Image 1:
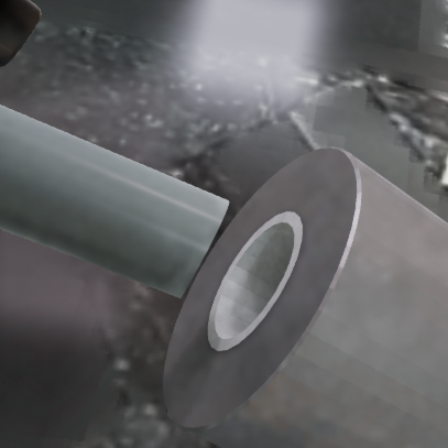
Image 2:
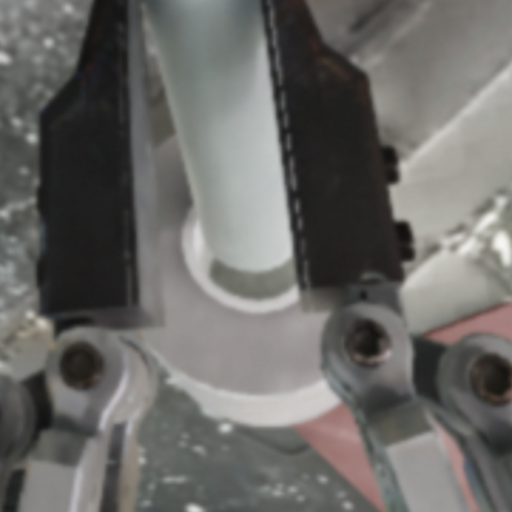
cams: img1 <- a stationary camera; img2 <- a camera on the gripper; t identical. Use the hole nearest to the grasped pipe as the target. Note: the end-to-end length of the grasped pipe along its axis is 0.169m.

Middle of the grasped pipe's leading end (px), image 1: (208, 250)
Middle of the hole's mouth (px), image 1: (253, 279)
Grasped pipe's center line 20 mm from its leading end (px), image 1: (108, 211)
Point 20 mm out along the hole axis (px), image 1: (170, 231)
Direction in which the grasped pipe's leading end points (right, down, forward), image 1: [0.87, 0.38, 0.32]
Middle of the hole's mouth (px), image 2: (252, 241)
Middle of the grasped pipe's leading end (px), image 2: (250, 230)
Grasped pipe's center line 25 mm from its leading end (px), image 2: (237, 163)
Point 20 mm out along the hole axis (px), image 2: (247, 215)
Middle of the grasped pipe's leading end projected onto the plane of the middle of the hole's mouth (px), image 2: (253, 245)
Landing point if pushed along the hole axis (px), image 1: (256, 277)
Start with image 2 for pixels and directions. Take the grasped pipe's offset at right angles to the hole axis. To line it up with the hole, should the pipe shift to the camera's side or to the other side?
the other side
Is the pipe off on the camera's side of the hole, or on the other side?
the camera's side
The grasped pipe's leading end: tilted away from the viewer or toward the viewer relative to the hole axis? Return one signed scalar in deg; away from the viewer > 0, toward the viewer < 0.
-15
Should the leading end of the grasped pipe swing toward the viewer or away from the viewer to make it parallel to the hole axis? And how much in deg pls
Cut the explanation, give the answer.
15 degrees away
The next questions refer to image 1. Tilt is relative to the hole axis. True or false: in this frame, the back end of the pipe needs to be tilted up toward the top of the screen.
True
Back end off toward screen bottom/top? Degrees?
Toward screen bottom, 8°
